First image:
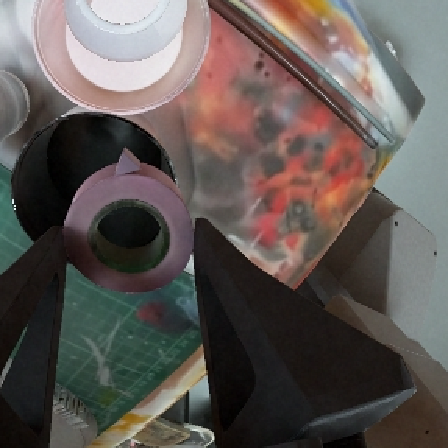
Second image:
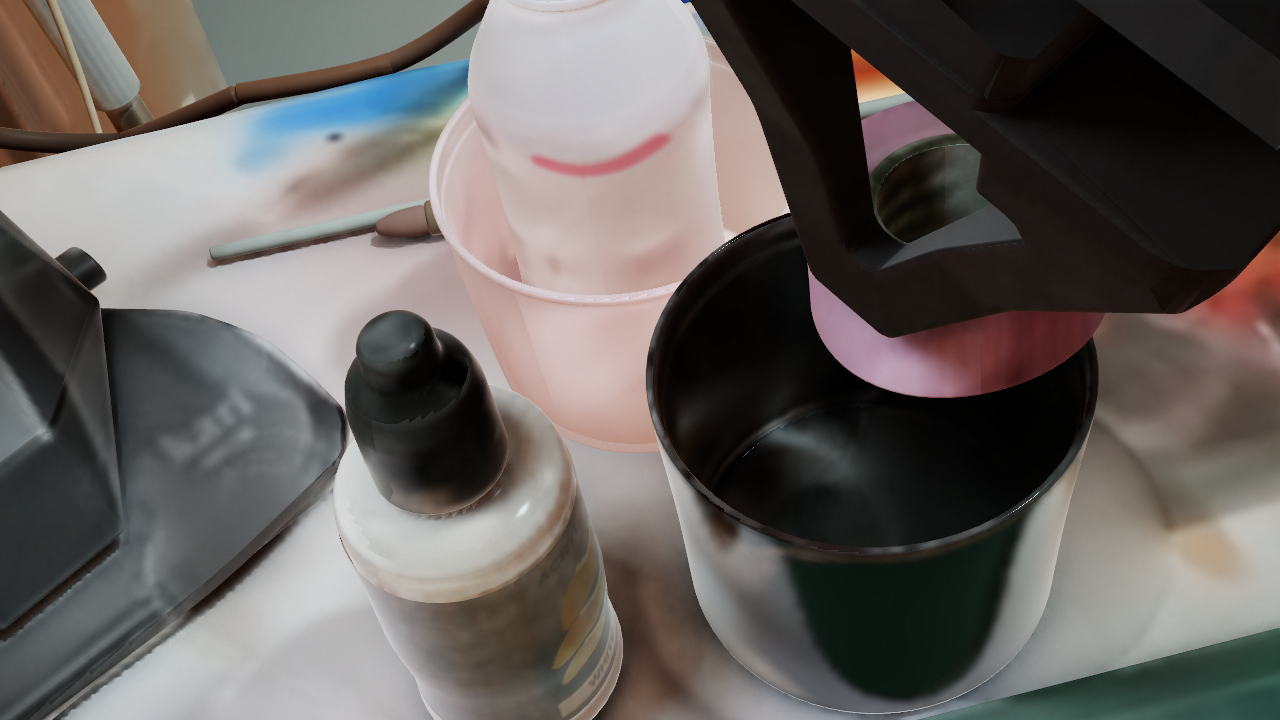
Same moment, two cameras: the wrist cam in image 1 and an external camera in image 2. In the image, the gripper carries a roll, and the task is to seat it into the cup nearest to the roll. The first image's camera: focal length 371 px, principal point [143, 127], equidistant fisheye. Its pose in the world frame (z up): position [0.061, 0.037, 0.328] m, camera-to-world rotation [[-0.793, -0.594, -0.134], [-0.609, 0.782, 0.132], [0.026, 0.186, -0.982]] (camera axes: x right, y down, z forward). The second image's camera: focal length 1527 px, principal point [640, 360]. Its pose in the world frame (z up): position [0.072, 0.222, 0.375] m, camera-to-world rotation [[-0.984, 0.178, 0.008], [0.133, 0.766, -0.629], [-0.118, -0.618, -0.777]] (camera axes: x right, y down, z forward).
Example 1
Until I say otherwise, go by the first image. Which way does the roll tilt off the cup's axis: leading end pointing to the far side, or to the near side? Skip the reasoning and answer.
far side

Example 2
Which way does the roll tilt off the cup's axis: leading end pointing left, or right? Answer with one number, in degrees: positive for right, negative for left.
1

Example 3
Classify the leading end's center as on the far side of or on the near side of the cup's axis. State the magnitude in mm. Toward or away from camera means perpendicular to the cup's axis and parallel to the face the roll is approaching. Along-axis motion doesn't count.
2.9 mm to the far side

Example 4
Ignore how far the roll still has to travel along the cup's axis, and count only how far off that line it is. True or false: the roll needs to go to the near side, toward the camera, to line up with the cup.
True

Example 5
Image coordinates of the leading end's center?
[128, 218]

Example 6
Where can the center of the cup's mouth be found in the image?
[92, 197]

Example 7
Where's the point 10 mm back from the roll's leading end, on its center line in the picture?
[128, 228]

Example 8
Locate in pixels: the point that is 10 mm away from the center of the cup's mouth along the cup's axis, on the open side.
[89, 208]

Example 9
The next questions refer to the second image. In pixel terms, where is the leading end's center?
[956, 289]

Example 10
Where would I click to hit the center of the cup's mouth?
[867, 360]

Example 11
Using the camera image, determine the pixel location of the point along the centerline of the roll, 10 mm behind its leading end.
[953, 238]

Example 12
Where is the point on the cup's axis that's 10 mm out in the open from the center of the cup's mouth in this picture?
[867, 316]

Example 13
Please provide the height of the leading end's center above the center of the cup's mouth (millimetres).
7.5

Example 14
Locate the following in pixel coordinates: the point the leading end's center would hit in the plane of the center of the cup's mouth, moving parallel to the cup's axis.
[953, 322]

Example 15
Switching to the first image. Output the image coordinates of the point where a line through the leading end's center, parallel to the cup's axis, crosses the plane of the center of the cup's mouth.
[128, 210]

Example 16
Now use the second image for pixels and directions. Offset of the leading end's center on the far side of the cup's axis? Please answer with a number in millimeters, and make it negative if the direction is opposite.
7.6

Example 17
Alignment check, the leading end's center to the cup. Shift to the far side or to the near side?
near side
